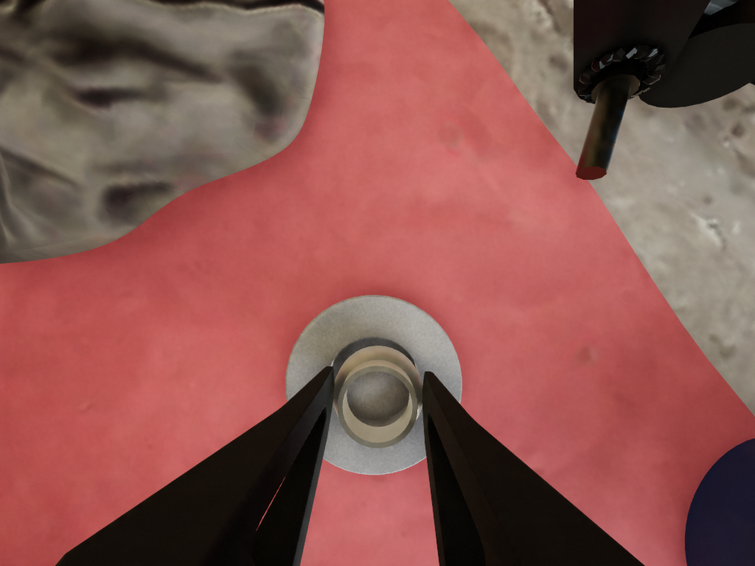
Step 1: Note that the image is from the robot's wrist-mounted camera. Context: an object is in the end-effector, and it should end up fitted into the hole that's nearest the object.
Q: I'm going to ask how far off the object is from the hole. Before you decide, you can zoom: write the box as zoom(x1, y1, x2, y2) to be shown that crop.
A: zoom(260, 250, 480, 470)
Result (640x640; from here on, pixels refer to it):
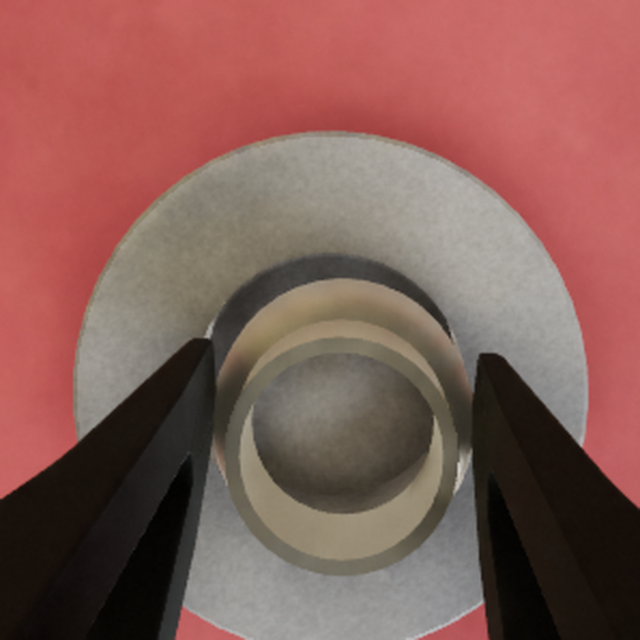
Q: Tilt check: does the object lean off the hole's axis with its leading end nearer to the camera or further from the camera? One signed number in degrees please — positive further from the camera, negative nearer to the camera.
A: 0
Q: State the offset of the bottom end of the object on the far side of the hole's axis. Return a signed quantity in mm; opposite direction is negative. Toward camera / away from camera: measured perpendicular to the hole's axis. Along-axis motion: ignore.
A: 0.6
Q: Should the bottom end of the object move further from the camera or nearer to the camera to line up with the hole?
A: nearer
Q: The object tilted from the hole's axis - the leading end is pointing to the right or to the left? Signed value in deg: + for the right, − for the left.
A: 1
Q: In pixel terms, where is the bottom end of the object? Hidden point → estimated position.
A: (343, 404)
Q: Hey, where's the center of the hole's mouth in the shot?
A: (329, 389)
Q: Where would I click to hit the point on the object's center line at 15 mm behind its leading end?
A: (341, 445)
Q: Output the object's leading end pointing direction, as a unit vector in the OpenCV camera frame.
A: [0.02, 0.05, 1.00]
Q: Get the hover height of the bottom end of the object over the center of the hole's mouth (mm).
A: 4.7 mm
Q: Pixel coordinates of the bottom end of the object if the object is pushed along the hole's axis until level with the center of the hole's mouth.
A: (343, 394)
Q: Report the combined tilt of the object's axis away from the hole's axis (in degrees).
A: 1°
